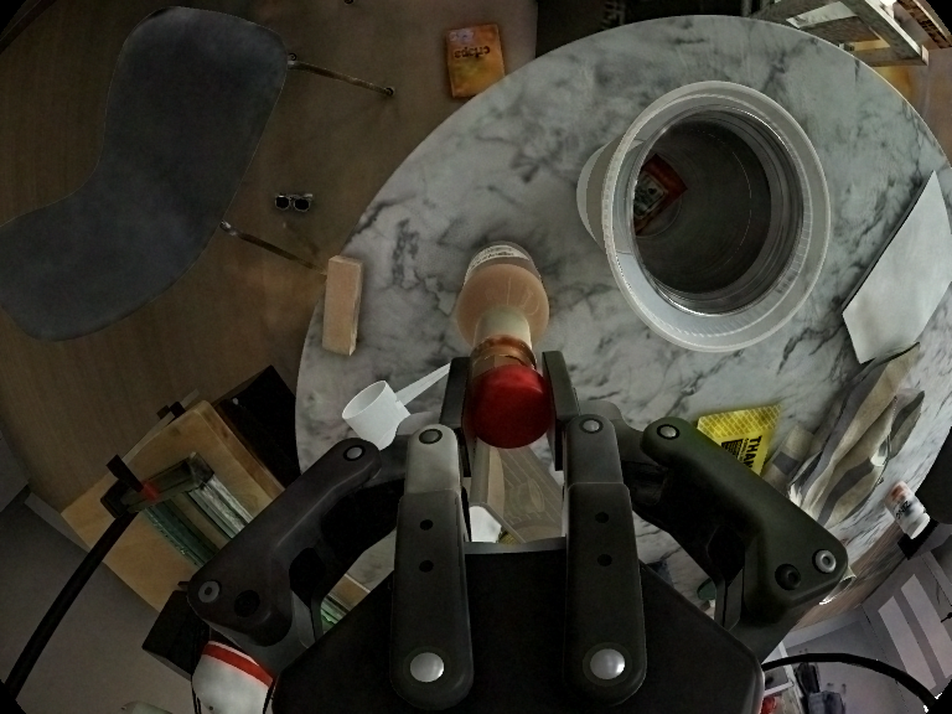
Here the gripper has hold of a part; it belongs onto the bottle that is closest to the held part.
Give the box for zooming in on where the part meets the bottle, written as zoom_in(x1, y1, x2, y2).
zoom_in(410, 320, 570, 480)
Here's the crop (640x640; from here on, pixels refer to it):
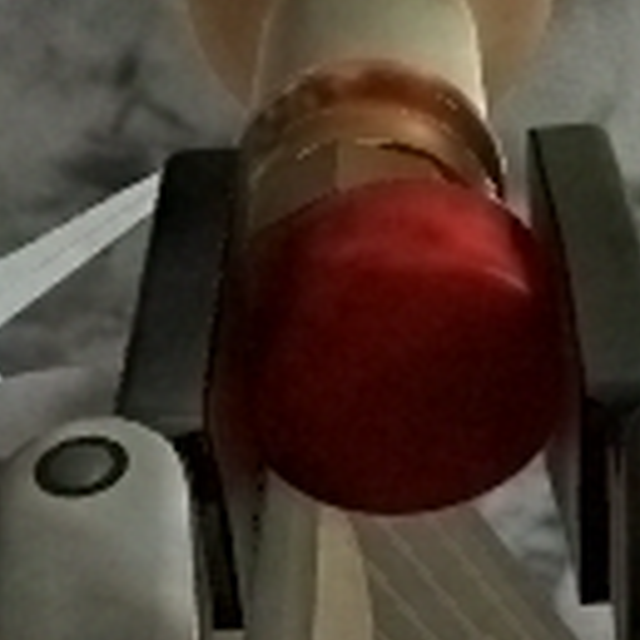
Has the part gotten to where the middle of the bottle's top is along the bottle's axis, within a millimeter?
Yes
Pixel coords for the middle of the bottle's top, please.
(353, 304)
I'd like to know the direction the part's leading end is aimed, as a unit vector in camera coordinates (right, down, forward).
[0.08, -0.44, 0.90]
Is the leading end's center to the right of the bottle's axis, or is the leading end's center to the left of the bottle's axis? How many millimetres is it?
Right, 3.5 mm
